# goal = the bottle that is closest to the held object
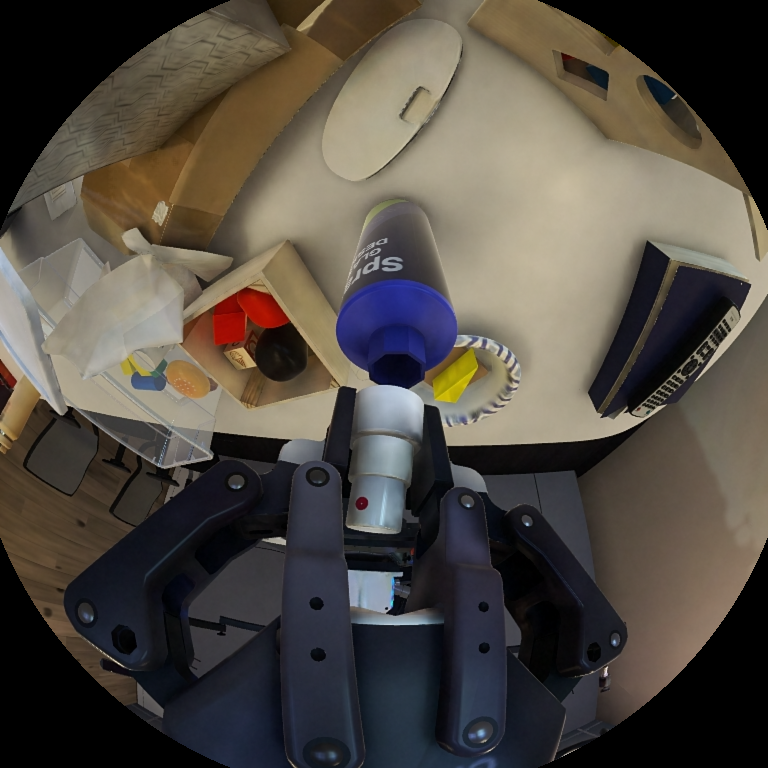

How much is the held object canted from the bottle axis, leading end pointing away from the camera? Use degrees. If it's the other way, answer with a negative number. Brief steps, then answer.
If it were straight, the held object would be seen about 54° from end-on
It's seen about 59° from end-on
Its rear end leans 59 - 54 = 5° away from the camera, so its leading end points towards the camera
Answer: -5

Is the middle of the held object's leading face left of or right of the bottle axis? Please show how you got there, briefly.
Leading end at (388, 405), bottle at (396, 372)
Gap along the axis ≈ 6.7 mm
Pushed straight on, it lands at (388, 391)
Its miss has a component of 7.8 px left
Scale that way ≈ 2.63 px/mm
Offset = 7.8 / 2.63 = 3.0 mm
Answer: Left

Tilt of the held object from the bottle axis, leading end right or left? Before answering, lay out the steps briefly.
Leading end at (388, 405)
30 mm back along its center line: (380, 481)
If it were straight, that would be at (385, 479)
The difference has a component of 5.9 px left
At about 3.04 px/mm, that's 5.9 / 3.04 = 1.9 mm
Its rear end leans asin(1.9 / 30) = 4° that way, so its leading end points right
Answer: Right

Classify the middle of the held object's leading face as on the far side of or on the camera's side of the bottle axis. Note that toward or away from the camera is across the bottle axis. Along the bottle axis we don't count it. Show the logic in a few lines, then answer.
Leading end at (388, 405), bottle at (396, 372)
Gap along the axis ≈ 6.7 mm
Pushed straight on, it lands at (388, 391)
Its miss has a component of 19.5 px away from the camera
Scale that way ≈ 1.71 px/mm
Offset = 19.5 / 1.71 = 11.4 mm
Answer: Far side

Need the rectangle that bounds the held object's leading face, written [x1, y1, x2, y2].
[352, 384, 424, 422]

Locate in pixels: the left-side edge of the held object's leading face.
(352, 402)

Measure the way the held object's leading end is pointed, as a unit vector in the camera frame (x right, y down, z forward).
[0.10, -0.81, 0.58]

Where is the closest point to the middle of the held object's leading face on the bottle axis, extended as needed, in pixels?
(396, 386)
